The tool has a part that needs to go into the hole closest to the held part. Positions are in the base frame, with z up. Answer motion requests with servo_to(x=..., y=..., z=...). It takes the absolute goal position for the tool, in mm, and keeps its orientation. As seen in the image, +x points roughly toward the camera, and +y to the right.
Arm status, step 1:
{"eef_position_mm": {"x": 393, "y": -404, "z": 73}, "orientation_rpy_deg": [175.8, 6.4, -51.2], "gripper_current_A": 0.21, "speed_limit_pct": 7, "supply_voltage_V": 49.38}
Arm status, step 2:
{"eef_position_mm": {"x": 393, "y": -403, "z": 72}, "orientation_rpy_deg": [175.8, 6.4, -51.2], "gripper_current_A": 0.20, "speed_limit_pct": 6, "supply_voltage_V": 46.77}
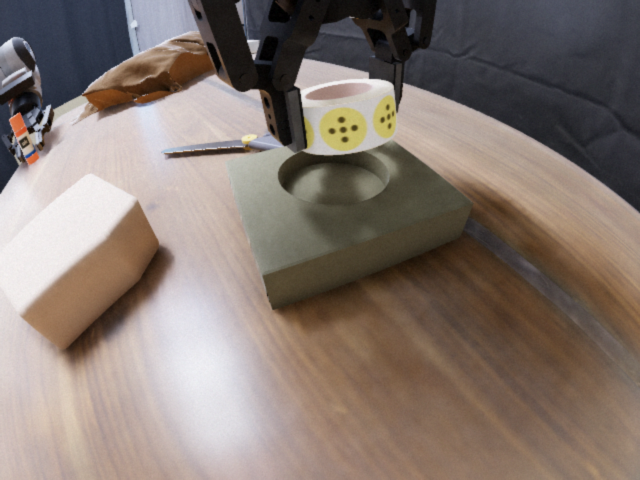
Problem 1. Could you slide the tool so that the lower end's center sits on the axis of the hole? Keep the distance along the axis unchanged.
servo_to(x=410, y=-410, z=72)
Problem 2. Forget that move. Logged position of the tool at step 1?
{"x": 393, "y": -404, "z": 73}
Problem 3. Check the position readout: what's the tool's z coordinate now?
72
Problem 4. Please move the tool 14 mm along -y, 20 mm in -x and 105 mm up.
servo_to(x=373, y=-417, z=177)
